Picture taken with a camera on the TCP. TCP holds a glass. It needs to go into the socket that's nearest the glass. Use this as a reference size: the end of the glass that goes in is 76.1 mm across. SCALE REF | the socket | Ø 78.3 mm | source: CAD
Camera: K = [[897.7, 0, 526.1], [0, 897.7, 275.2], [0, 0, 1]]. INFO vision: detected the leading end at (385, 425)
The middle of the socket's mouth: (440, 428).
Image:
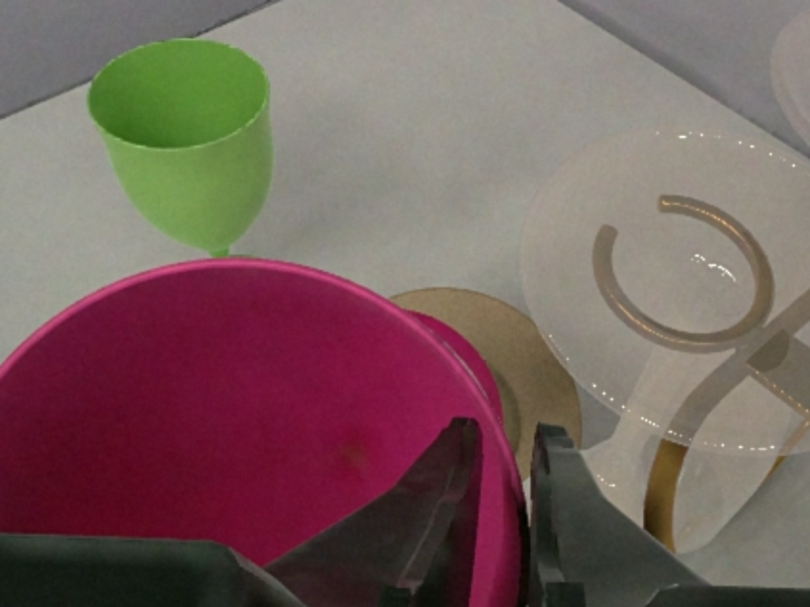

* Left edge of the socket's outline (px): (359, 428)
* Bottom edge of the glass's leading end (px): (384, 545)
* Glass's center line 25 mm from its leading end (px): (373, 434)
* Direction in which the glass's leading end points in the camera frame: [-0.02, 0.06, 1.00]
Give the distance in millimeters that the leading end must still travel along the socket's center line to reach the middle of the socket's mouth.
Unclear from nearly end-on: about 139 to 185 mm. A look from the side would help.
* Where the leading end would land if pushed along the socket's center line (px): (429, 402)
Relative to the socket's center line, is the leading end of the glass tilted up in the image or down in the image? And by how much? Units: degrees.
2° up
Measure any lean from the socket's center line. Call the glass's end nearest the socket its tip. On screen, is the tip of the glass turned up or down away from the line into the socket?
up
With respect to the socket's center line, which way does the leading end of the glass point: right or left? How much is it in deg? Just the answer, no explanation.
1° left
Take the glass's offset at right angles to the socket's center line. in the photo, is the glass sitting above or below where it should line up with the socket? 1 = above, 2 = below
1
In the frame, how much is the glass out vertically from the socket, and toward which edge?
12.6 mm, toward the top edge
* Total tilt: 2°
